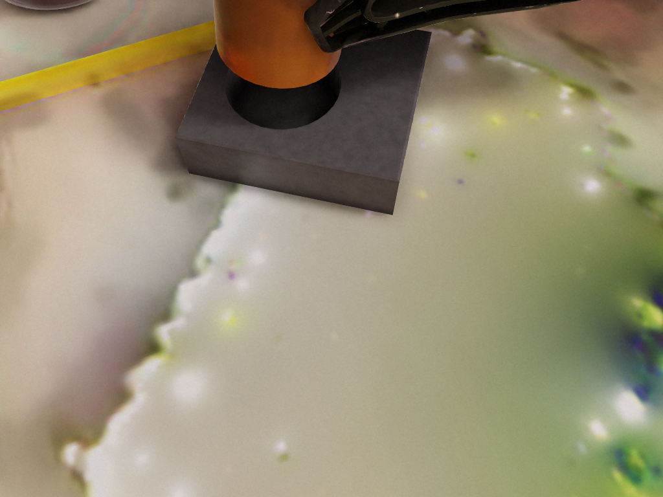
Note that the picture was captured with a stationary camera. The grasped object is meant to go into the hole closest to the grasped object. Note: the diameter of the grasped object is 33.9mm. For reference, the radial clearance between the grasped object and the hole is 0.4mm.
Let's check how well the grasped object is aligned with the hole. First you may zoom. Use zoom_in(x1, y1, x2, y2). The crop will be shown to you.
zoom_in(180, 0, 400, 220)
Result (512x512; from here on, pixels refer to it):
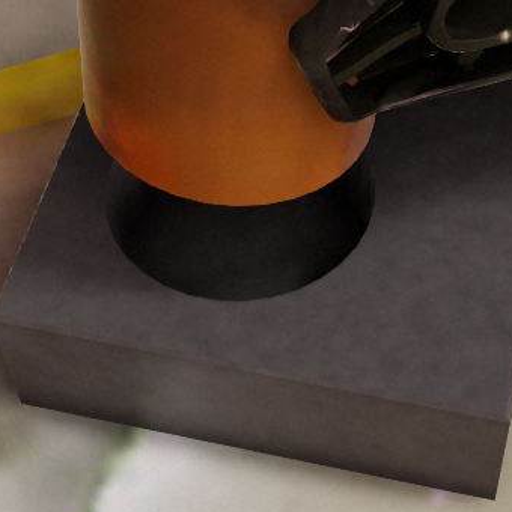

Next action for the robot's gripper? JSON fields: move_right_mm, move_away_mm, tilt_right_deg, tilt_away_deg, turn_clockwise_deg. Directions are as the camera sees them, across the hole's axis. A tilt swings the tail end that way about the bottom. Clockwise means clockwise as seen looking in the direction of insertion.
{"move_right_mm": -0.1, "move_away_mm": 0.6, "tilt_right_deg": -6, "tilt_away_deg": -2, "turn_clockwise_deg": 0}
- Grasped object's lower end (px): (231, 97)
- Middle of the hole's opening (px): (239, 191)
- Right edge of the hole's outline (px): (374, 179)
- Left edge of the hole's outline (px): (103, 203)
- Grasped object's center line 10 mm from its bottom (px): (234, 26)
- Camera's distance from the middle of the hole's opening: 18.2 cm
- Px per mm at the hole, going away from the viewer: 6.0
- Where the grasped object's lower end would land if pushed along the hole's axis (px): (241, 194)
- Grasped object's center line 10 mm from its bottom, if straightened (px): (224, 29)
